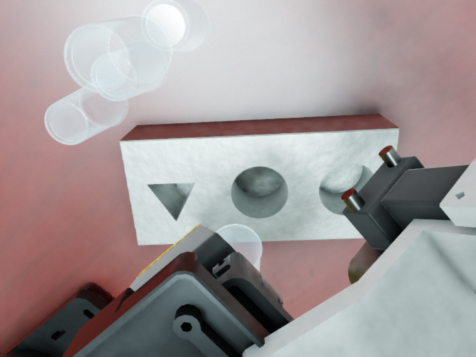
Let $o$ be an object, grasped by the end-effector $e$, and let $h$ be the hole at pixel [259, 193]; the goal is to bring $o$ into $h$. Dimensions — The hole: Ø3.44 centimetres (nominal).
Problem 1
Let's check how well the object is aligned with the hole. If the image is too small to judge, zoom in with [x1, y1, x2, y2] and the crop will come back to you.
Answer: [140, 160, 330, 350]
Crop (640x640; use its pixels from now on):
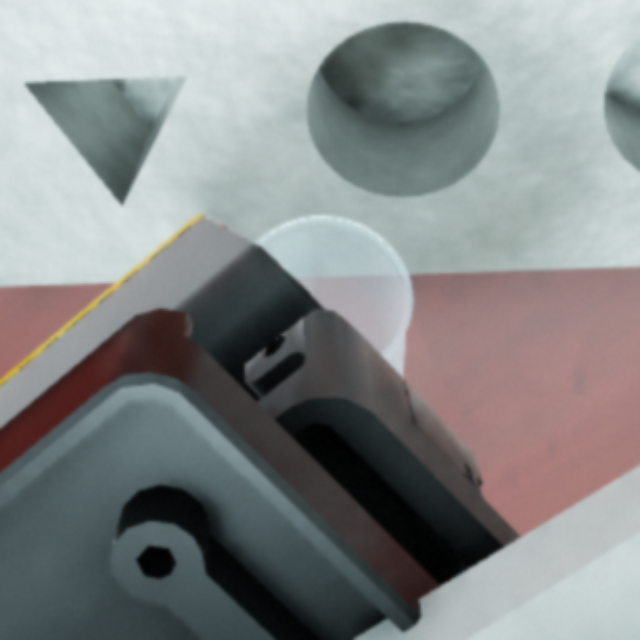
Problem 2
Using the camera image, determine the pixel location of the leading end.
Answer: (322, 299)
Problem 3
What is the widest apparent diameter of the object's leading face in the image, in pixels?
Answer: 181
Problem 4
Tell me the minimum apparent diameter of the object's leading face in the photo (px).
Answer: 166
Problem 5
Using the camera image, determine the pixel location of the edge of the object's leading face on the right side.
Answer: (412, 301)
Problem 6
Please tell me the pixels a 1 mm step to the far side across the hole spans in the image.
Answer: 5.1
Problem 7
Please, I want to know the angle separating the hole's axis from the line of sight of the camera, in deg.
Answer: 25
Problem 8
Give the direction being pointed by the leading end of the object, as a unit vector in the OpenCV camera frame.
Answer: [0.03, -0.24, 0.97]
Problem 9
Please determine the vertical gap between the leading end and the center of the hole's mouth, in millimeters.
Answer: 16
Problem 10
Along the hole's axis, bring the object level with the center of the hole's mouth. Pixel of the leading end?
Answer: (325, 252)
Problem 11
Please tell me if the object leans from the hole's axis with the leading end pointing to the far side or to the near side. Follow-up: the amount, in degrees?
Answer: 8° to the far side
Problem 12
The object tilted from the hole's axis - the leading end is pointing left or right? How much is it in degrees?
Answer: 0°
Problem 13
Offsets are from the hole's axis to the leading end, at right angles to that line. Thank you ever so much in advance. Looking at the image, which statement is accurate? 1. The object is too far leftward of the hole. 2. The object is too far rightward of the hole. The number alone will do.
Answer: 1
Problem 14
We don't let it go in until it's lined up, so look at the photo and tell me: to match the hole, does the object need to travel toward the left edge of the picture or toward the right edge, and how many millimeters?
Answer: Toward the right edge, 14 mm
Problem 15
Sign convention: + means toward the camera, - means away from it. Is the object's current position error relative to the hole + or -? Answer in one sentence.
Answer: The error is -.
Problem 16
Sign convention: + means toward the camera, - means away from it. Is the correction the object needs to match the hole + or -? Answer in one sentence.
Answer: The correction is +.
